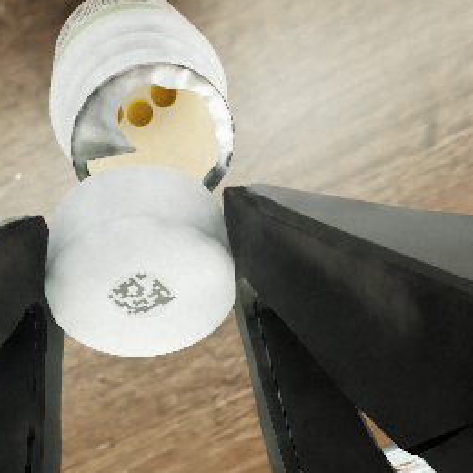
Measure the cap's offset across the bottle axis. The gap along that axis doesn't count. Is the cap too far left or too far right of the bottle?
left
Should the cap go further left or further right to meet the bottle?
right
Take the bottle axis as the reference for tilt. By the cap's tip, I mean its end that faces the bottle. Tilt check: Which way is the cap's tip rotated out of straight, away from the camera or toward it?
The tip is rotated 6° toward the camera.
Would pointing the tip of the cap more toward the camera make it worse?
Yes
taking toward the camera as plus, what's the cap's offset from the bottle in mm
-11.9 mm
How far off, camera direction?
11.9 mm too far from the camera.
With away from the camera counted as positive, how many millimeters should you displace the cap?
-11.9 mm
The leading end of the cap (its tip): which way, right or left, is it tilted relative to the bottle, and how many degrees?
Right, 5°
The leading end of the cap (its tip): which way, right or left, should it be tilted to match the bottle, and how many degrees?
Left, 5°
